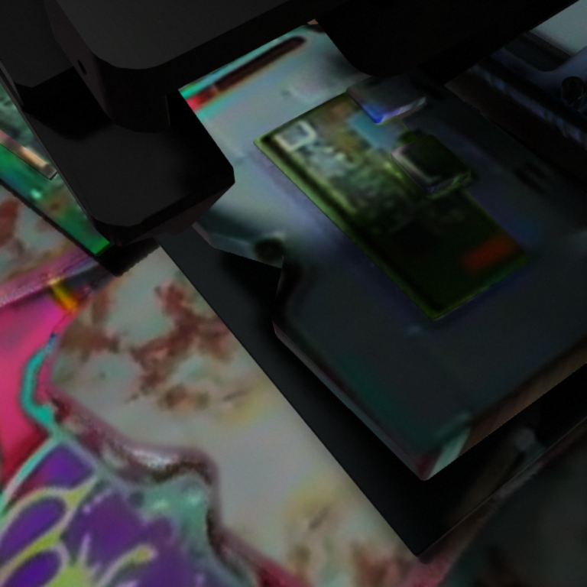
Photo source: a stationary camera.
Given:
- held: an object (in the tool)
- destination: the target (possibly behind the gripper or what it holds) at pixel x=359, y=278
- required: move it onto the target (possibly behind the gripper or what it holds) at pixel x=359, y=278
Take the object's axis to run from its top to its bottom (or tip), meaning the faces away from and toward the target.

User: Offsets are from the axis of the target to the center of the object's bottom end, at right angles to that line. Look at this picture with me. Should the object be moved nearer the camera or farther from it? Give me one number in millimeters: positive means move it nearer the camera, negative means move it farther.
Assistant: -1.7 mm
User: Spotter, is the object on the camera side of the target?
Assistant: Yes
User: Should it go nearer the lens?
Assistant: No
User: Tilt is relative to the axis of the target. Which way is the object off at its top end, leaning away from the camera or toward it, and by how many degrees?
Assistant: Away from the camera, 5°
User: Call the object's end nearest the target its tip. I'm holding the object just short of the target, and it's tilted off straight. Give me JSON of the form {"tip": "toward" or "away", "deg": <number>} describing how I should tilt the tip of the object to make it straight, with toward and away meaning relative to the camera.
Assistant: {"tip": "away", "deg": 5}
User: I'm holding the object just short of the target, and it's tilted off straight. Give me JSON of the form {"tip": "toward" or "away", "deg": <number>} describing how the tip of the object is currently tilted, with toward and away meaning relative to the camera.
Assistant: {"tip": "toward", "deg": 5}
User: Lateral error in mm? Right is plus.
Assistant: 5.7 mm
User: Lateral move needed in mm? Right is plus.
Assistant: -5.7 mm
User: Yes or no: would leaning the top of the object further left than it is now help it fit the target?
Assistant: yes
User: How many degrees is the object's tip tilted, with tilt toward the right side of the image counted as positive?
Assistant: -4°
